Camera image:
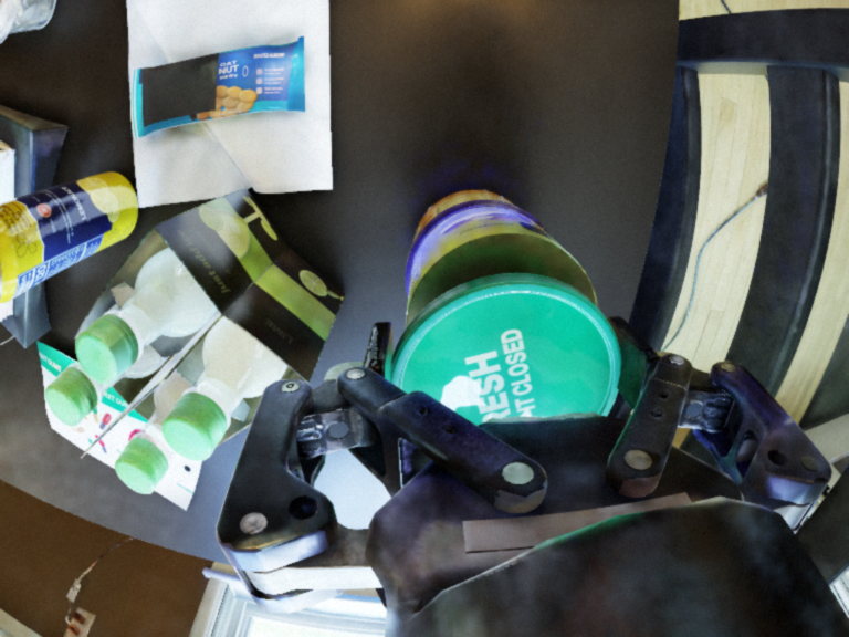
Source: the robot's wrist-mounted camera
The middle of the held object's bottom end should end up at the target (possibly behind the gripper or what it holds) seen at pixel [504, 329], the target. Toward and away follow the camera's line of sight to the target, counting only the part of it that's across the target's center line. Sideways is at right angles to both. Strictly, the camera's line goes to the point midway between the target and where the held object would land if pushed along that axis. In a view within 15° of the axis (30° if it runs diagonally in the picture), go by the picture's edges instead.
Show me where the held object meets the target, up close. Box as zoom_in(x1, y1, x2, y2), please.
zoom_in(290, 120, 670, 500)
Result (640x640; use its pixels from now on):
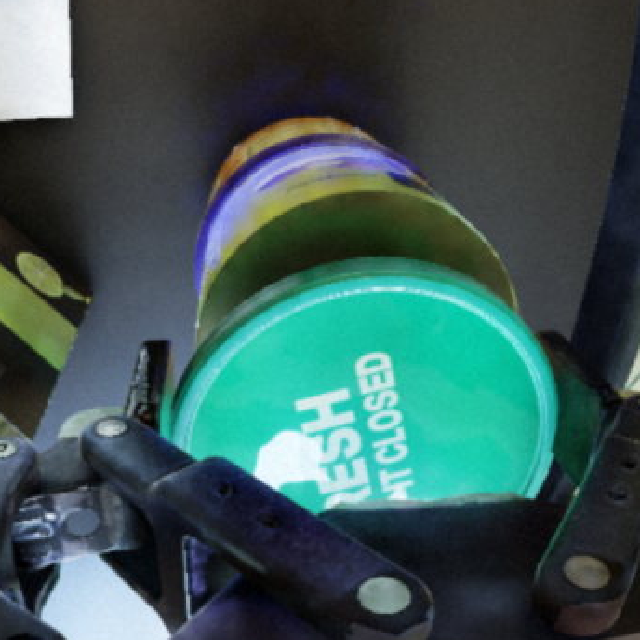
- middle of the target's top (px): [361, 353]
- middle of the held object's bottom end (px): [365, 445]
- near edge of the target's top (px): [311, 199]
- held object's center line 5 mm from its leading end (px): [369, 458]
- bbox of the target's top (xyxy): [195, 190, 516, 486]
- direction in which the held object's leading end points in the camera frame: [0.00, -0.43, 0.90]
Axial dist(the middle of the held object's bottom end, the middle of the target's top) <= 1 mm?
no
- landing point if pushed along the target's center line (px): [348, 385]
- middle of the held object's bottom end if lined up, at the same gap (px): [381, 409]
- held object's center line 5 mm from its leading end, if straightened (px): [369, 458]
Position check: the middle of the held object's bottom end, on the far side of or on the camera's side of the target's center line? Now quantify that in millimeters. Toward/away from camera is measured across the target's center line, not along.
far side, 7.7 mm
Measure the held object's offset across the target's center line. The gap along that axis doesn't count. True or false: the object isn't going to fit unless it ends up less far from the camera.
True
